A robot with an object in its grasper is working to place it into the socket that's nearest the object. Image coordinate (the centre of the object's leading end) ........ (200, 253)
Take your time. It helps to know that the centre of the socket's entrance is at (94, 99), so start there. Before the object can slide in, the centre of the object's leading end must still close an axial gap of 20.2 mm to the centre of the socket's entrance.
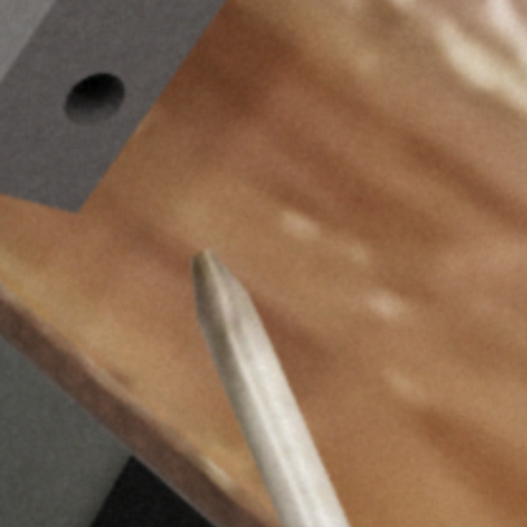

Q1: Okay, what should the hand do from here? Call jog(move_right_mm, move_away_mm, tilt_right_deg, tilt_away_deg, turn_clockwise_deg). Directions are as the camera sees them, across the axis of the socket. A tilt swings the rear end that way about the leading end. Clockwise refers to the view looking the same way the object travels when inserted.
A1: jog(-0.5, -1.9, 9, -17, 0)
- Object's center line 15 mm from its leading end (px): (266, 412)
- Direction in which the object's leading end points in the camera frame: [-0.42, -0.80, 0.43]
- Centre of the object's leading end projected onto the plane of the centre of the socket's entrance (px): (108, 109)
